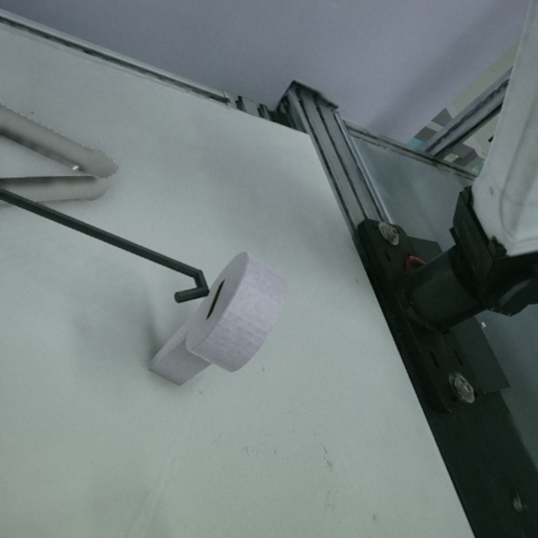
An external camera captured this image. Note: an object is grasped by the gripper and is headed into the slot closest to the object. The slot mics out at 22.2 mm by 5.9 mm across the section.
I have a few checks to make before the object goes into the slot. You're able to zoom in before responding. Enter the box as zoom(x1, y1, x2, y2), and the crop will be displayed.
zoom(20, 130, 250, 360)
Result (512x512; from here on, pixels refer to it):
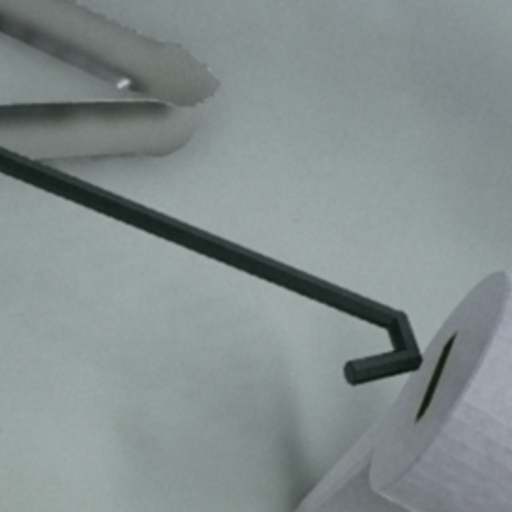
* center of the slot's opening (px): (436, 376)
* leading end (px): (422, 363)
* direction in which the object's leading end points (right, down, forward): [0.90, 0.39, 0.19]
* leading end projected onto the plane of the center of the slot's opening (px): (441, 374)
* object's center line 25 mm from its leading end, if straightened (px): (310, 297)
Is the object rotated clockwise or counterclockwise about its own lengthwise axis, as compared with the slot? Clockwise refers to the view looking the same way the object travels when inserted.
counterclockwise
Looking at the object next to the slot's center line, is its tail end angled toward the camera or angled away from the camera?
away
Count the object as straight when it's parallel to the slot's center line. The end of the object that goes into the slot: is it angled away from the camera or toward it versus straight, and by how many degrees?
Toward the camera, 6°
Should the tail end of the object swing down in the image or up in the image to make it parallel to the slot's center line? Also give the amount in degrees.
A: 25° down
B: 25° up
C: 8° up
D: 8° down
C
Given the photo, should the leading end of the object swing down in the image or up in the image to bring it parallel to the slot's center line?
down
